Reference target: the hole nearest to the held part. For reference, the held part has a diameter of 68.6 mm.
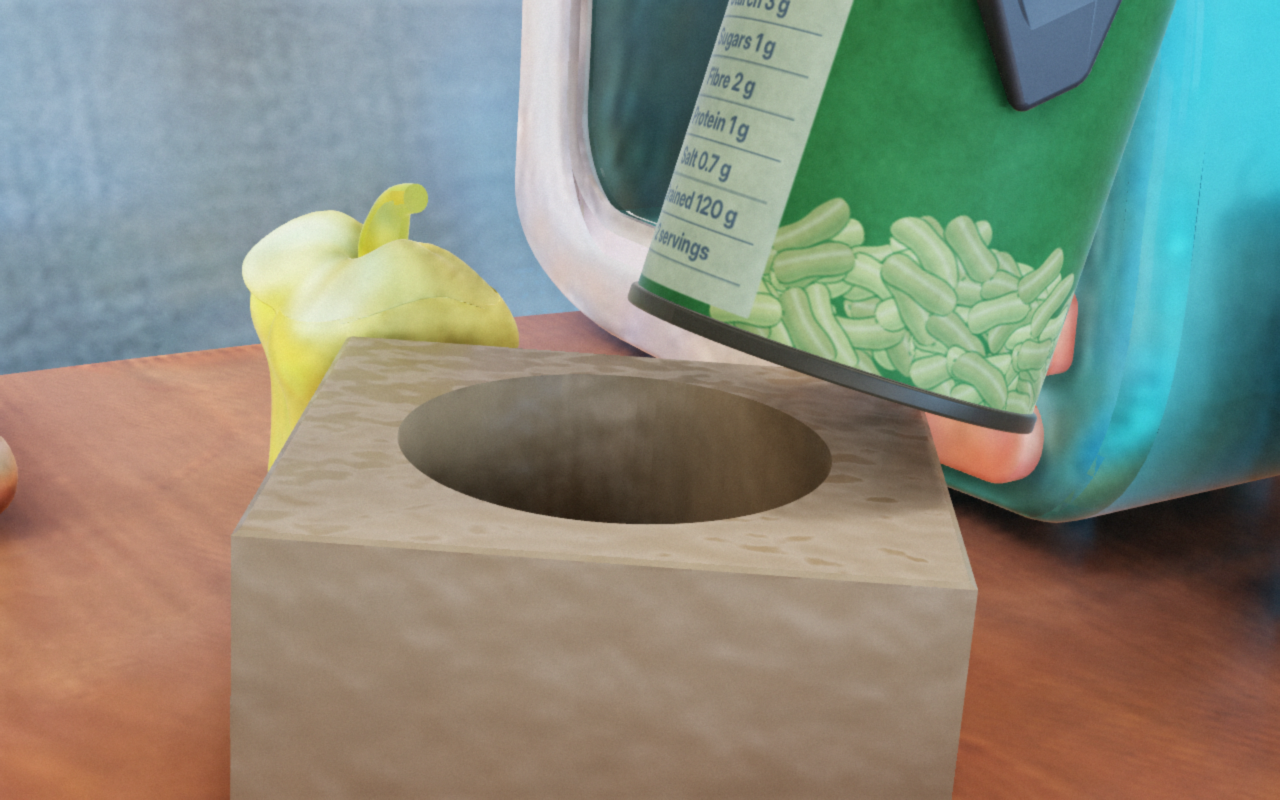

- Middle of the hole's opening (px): (615, 442)
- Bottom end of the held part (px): (827, 364)
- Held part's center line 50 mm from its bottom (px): (927, 67)
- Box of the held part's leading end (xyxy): [626, 297, 1031, 434]
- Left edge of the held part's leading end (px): (626, 298)
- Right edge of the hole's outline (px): (832, 459)
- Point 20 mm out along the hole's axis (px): (623, 323)
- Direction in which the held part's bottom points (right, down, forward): [-0.31, 0.94, 0.12]
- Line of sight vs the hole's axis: 70.3°
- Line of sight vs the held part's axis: 85.9°
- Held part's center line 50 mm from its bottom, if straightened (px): (858, 56)
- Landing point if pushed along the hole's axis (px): (820, 446)
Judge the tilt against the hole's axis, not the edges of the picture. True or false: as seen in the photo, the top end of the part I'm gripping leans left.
False
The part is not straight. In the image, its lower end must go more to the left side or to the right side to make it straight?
right
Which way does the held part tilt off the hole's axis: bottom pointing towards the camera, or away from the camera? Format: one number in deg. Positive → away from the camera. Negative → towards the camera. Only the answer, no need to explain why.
-12.3
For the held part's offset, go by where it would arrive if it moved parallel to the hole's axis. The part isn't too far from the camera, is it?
Yes, it is.
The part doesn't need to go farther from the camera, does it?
No, it doesn't.
